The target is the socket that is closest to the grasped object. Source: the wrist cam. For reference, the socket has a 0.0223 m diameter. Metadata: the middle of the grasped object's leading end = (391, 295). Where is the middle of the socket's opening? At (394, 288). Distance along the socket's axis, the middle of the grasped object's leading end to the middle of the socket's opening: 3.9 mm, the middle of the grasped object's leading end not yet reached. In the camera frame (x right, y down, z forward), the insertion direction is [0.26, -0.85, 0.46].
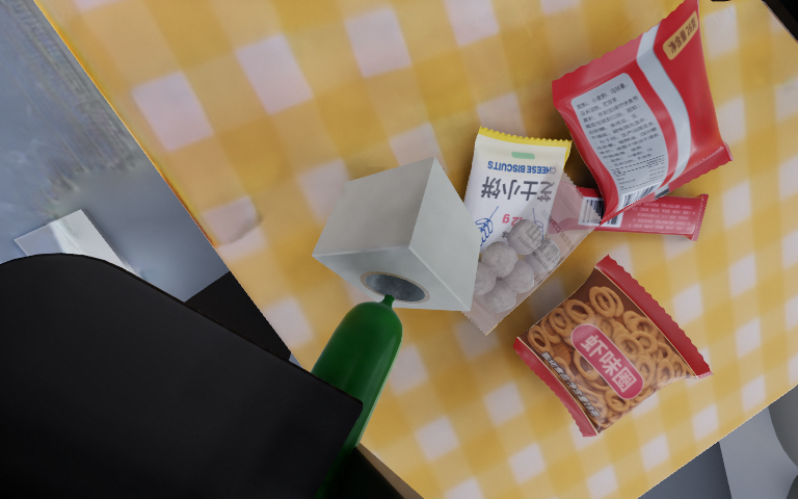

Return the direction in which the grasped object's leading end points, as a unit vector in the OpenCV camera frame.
[0.42, -0.78, 0.47]
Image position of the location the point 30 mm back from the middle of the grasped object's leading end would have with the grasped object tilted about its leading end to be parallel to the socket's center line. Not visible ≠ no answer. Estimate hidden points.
(364, 388)
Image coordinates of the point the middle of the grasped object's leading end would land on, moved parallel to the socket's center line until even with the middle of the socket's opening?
(394, 284)
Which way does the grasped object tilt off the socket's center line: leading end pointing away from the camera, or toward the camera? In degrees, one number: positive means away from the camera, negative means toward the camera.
+1
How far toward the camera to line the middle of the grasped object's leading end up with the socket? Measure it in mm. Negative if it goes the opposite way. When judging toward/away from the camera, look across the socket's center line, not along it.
-3.8
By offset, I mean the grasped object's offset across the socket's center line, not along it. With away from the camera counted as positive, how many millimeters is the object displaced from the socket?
-3.8 mm
